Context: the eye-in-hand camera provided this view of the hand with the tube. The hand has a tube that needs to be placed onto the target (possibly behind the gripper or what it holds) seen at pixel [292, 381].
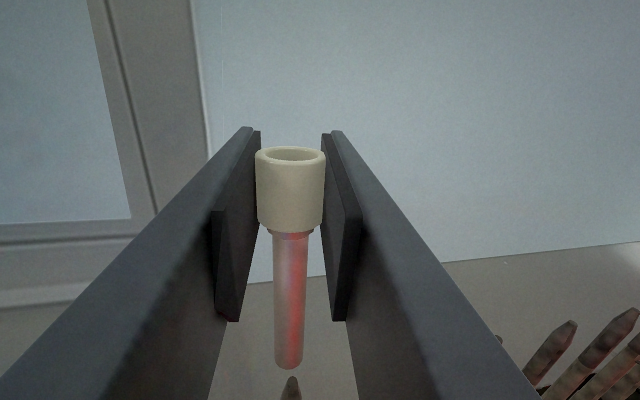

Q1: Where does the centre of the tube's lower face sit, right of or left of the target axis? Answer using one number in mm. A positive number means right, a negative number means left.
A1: -2
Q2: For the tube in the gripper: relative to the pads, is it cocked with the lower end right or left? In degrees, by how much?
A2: 0.2 degrees left
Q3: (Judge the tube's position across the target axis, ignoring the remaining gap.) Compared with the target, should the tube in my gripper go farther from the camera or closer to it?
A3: It should go closer to the camera.
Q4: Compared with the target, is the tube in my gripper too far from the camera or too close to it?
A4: It's too far from the camera.
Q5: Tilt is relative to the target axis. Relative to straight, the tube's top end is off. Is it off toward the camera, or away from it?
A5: away
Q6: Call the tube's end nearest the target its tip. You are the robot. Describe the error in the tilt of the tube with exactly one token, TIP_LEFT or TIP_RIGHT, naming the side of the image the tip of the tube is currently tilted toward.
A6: TIP_RIGHT
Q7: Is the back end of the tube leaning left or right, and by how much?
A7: Left, 1.9°
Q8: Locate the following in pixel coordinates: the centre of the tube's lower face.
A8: (288, 355)
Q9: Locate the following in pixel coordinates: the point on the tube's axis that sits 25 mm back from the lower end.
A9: (289, 311)
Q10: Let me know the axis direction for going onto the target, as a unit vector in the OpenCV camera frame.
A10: [-0.09, 0.88, 0.47]
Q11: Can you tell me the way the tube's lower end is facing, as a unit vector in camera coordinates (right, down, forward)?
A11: [-0.06, 0.92, 0.39]
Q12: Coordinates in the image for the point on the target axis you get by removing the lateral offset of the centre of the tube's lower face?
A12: (292, 378)
